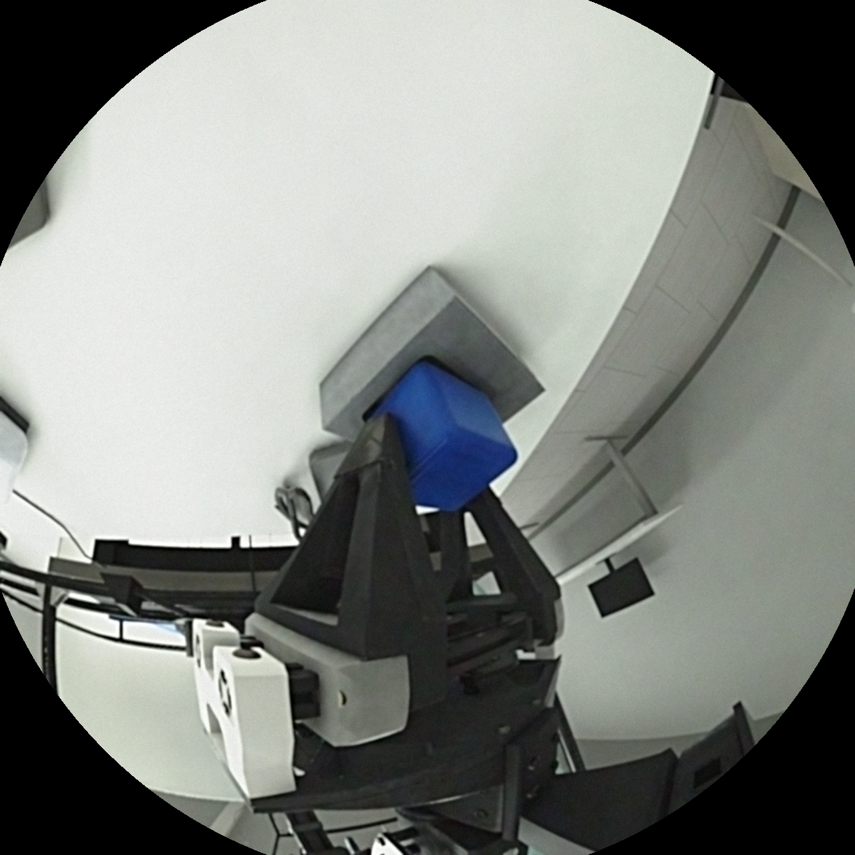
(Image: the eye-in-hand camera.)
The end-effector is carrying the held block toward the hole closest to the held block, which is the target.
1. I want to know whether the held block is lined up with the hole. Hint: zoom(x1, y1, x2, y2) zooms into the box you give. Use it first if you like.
zoom(310, 310, 560, 560)
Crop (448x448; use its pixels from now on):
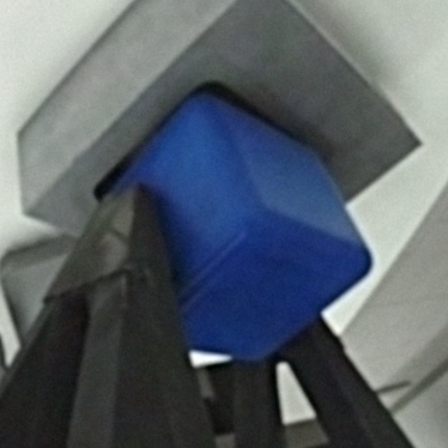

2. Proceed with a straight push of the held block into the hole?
Not yet. Turn the held block 6° clockwise, as seen from its back end. Then guide it straight in.

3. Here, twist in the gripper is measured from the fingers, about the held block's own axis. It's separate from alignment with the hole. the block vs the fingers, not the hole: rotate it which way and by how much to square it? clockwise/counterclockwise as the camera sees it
clockwise, 6°

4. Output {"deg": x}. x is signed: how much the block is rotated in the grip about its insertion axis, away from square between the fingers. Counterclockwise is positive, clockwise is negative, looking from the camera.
{"deg": 6}

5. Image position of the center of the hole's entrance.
(206,173)

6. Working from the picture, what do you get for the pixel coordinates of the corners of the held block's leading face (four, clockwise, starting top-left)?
(194,84), (311,147), (214,242), (96,203)

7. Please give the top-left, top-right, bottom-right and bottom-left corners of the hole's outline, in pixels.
(85,195), (210,73), (316,153), (203,246)

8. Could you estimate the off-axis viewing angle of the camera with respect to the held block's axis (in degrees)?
47°

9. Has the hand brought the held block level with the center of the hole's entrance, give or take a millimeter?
yes

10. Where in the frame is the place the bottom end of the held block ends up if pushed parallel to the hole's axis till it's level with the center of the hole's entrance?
(205,172)
